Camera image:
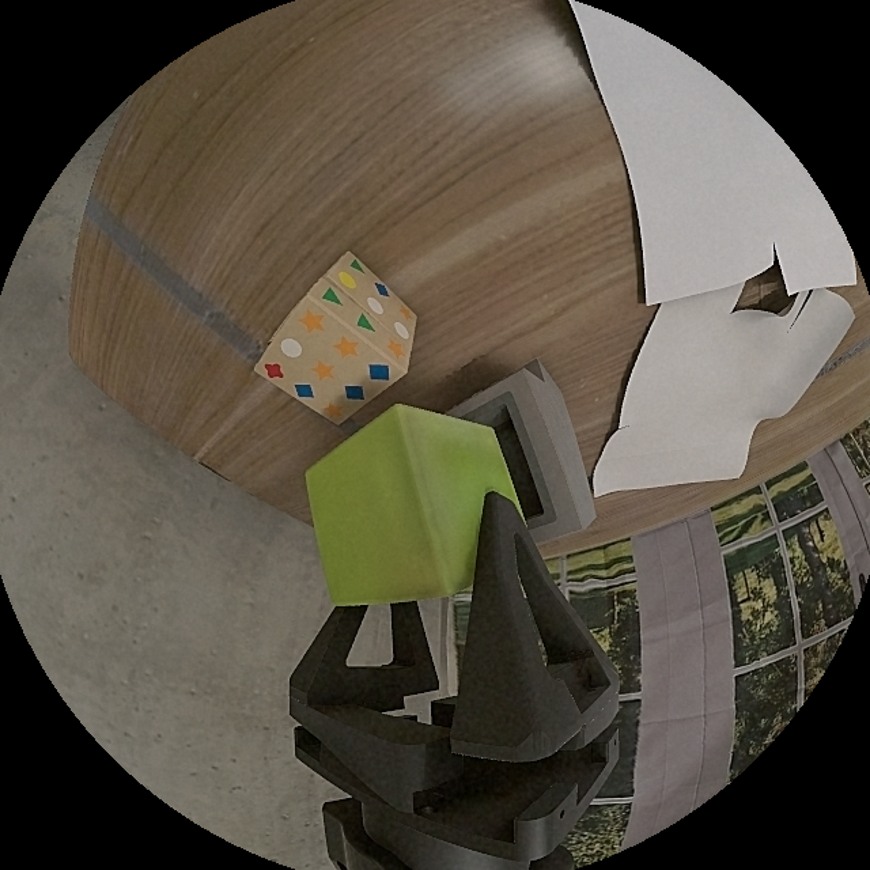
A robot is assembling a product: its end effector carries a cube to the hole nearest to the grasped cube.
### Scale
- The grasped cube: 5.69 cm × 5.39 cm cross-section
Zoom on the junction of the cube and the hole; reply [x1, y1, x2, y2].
[270, 350, 580, 660]
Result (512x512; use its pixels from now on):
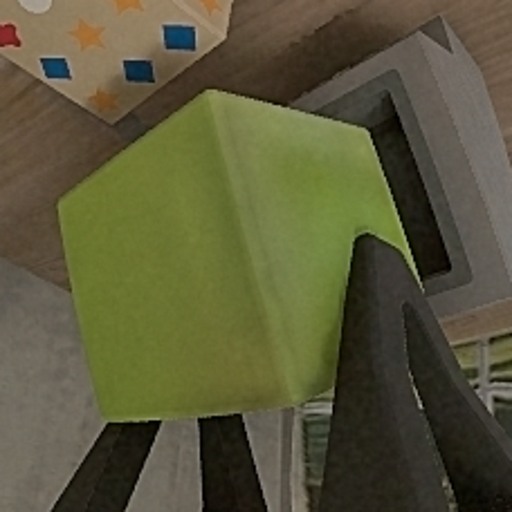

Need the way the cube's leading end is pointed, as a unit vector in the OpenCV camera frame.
[0.62, 0.10, 0.78]

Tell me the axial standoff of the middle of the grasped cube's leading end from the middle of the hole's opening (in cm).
2.25

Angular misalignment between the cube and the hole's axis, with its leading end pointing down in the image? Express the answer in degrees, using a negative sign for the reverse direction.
2

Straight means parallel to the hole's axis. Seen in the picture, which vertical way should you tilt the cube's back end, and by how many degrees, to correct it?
Down, 2°

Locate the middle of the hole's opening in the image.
(336, 211)

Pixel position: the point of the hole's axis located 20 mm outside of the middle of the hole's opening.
(300, 214)

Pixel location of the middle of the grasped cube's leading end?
(313, 261)

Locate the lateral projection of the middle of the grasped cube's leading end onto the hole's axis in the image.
(295, 214)

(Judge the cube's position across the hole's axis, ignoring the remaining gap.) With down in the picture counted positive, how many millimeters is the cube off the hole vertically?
13.3 mm

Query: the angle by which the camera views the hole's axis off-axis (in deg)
31

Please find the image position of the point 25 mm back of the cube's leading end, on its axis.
(252, 269)

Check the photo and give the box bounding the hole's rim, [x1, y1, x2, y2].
[243, 87, 453, 320]

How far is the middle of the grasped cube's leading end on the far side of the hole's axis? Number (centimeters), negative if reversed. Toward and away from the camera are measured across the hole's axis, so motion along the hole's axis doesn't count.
-0.39
